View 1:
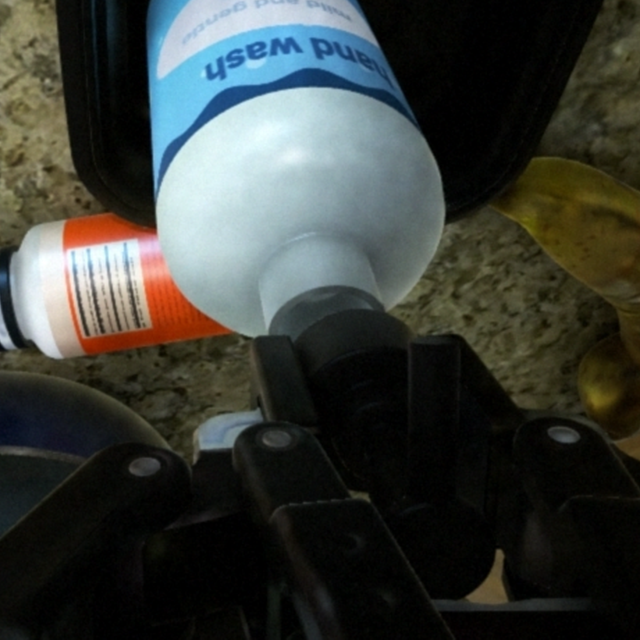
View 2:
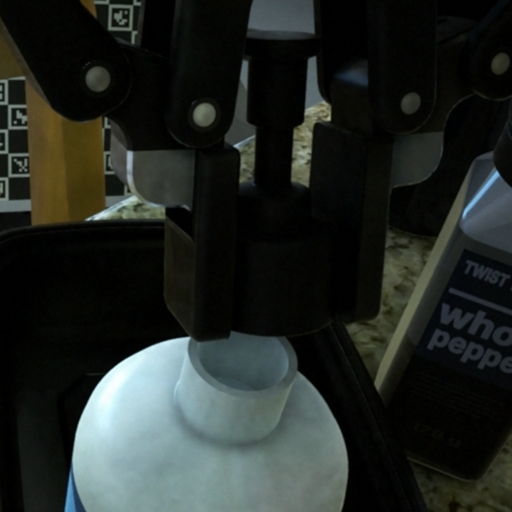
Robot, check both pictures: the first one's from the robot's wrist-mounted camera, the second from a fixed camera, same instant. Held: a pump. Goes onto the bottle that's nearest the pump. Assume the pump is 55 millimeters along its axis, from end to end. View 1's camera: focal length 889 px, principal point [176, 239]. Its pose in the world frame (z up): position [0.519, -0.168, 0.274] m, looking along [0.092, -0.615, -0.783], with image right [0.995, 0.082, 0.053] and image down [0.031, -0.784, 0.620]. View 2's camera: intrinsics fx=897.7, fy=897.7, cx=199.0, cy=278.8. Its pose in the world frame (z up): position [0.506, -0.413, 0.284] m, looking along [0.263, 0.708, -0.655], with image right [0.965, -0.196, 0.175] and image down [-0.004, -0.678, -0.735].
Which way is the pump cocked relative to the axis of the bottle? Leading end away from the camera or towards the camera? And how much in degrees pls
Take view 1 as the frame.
away, 22°
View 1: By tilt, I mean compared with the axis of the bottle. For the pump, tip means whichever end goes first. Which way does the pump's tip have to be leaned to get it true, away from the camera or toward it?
Toward
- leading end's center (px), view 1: [355, 375]
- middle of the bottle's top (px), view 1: [327, 330]
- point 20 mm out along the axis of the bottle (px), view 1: [348, 406]
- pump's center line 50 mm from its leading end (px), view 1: [425, 535]
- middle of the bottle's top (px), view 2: [243, 354]
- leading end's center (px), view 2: [267, 309]
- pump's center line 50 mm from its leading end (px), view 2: [278, 62]
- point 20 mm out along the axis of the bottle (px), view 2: [263, 286]
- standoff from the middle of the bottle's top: 0.013 m
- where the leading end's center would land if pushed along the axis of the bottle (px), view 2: [254, 352]
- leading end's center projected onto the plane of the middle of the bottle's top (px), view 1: [341, 328]
